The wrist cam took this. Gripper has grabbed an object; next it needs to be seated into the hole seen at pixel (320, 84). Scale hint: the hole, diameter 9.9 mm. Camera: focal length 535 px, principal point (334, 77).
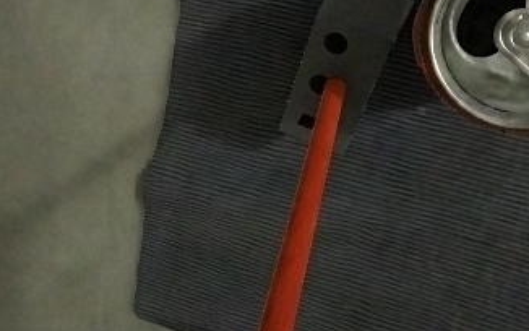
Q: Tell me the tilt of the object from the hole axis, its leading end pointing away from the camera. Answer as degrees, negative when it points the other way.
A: -0.8
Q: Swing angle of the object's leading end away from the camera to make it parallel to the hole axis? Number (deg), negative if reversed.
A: 0.8
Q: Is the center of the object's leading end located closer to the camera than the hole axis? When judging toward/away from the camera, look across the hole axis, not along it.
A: yes
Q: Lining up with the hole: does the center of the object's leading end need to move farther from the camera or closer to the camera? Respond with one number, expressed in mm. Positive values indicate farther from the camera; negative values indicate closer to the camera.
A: 9.1
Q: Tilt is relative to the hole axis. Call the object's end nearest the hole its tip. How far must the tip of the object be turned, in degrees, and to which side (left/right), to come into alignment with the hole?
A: 5.2 degrees, right
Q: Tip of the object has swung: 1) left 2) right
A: 1
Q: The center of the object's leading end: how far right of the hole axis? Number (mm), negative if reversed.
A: 5.8
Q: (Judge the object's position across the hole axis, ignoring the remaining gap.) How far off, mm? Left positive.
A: -5.8 mm
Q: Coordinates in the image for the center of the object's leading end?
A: (335, 84)
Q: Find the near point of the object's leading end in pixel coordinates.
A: (339, 76)
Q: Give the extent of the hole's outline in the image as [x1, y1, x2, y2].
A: [309, 74, 331, 94]
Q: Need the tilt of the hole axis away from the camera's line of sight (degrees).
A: 36.1°
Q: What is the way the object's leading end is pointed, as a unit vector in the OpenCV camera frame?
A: [0.14, -0.57, 0.81]
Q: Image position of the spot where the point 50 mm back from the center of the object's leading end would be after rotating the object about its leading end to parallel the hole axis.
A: (301, 166)
